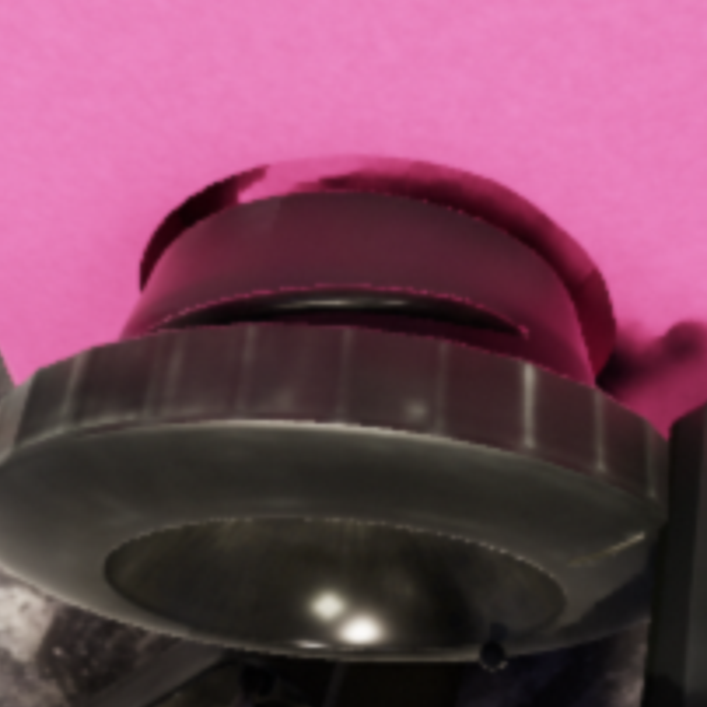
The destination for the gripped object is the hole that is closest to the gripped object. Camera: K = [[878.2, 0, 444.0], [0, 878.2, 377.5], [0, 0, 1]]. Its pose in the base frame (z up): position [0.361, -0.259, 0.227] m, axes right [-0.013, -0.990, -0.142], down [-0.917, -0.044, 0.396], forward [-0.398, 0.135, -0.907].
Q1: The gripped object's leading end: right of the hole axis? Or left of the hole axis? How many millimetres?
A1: 2.5 mm left
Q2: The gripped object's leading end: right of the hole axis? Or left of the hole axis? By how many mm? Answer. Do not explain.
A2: 2.5 mm left
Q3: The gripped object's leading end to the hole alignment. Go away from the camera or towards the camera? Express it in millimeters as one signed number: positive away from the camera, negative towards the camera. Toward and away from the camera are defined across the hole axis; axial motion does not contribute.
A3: +1.8
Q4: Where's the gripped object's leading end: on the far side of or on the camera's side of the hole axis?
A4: camera's side
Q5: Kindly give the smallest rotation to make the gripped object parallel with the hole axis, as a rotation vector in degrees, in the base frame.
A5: [0, 2, 0]
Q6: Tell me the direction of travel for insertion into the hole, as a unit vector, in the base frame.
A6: [0.57, 0.07, -0.82]
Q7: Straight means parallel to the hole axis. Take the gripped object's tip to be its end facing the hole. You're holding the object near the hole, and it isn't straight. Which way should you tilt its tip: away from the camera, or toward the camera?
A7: away
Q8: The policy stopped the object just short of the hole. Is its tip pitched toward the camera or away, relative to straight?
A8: Its tip is pitched toward the camera.
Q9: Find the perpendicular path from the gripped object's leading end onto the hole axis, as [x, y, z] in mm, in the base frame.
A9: [-1.8, -2.0, -1.4]
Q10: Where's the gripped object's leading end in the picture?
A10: [366, 329]
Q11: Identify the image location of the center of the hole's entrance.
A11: [382, 329]
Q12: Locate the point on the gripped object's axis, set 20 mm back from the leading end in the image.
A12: [354, 446]
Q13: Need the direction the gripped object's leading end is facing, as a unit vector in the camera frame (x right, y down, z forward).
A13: [0.04, -0.87, 0.50]
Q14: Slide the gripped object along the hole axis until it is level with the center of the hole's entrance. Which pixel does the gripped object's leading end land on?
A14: [367, 321]
